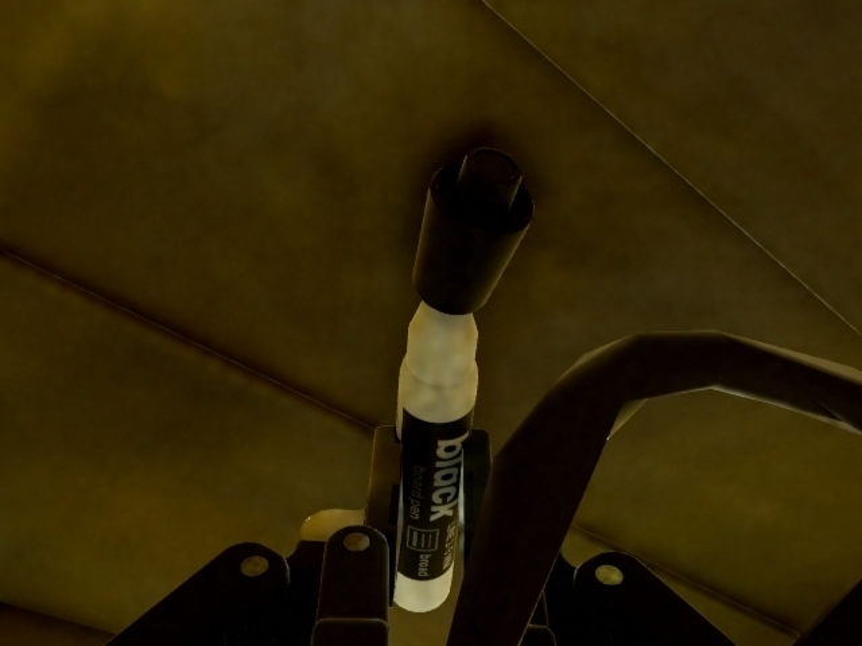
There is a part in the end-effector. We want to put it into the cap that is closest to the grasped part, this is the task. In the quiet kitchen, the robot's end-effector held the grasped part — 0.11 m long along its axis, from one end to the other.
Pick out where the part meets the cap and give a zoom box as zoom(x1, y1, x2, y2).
zoom(320, 220, 540, 440)
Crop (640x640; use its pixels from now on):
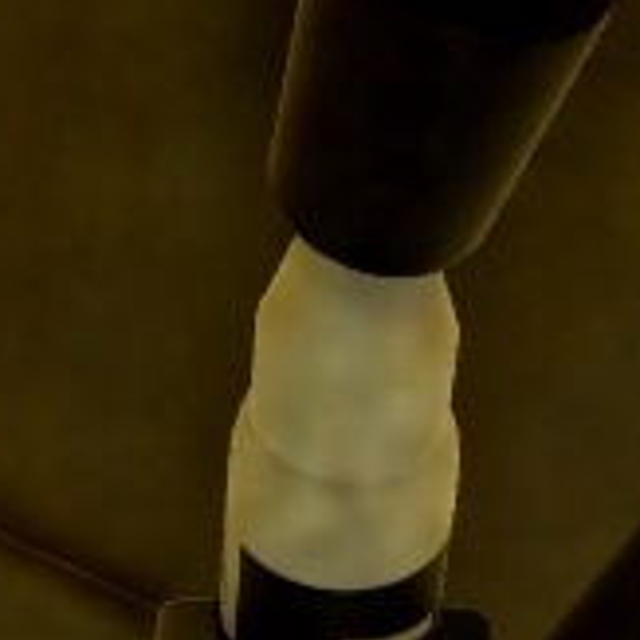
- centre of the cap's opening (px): (378, 192)
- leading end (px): (367, 219)
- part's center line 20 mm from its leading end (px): (347, 425)
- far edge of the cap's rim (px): (404, 123)
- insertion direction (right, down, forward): [0.23, -0.64, -0.74]
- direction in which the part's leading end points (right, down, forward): [0.06, -0.74, -0.67]
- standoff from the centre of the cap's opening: 2.3 mm
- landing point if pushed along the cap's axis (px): (376, 196)
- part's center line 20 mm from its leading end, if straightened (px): (302, 397)
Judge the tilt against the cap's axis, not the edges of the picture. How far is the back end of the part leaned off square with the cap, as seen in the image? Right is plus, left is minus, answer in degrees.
11°
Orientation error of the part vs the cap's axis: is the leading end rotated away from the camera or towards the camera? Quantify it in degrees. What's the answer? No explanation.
4 degrees away
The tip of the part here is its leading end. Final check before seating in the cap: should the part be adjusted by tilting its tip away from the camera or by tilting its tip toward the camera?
It should be adjusted by tilting its tip 4° toward the camera.
